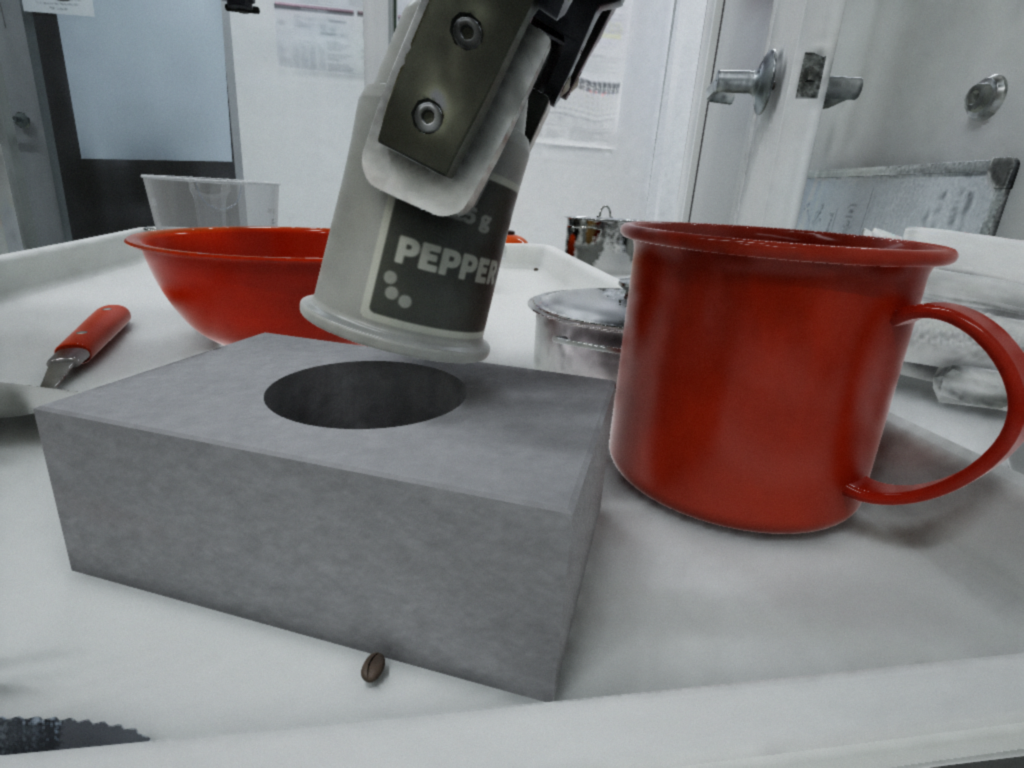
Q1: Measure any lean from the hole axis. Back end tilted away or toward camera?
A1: away

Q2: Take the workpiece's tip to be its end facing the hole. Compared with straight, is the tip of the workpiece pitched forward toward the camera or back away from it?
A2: The tip is pitched forward toward the camera.

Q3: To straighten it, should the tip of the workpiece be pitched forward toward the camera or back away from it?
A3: The tip should be pitched back away from the camera.

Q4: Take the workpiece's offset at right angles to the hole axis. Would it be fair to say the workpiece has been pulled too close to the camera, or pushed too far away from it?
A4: pushed

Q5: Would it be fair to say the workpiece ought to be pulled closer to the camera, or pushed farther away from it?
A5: pulled

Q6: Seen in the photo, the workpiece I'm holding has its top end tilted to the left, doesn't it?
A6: No

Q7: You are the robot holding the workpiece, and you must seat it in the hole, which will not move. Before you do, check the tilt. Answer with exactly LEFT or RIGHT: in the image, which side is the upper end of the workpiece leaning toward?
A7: RIGHT

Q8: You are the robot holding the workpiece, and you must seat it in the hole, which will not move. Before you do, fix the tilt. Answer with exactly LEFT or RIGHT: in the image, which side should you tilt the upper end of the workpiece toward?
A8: LEFT

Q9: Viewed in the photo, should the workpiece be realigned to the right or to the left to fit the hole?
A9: Left
